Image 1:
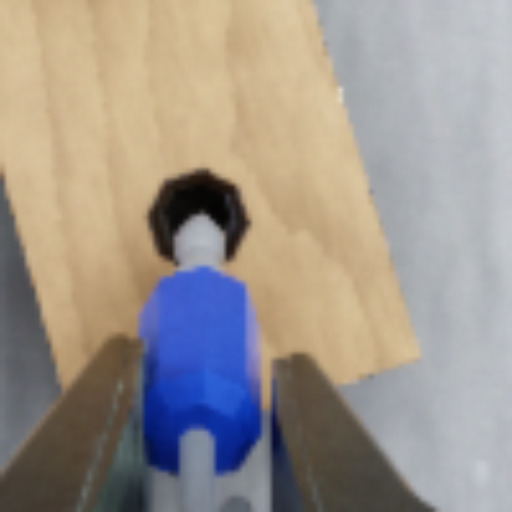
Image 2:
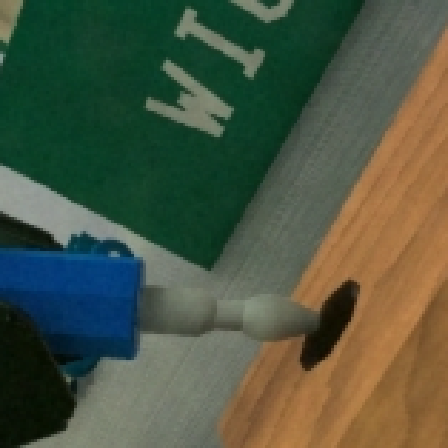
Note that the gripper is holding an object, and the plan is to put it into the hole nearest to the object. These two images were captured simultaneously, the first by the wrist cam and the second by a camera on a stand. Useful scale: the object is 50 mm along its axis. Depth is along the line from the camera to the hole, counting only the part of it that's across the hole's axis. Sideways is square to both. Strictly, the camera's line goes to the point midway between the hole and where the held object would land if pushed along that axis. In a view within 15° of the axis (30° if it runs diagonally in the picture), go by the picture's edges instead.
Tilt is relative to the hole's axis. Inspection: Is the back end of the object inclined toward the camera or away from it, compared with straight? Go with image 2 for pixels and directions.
The back end is inclined 10° away from the camera.

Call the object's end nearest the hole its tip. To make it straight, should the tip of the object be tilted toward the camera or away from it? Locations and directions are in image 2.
The tip should be tilted 10° away from the camera.

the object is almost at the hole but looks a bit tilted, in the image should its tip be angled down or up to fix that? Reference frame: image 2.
its tip should be angled down.

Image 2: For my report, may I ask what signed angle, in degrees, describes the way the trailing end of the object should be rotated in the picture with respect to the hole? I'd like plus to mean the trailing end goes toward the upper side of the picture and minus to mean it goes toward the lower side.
+23°

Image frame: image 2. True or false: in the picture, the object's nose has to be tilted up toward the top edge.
False
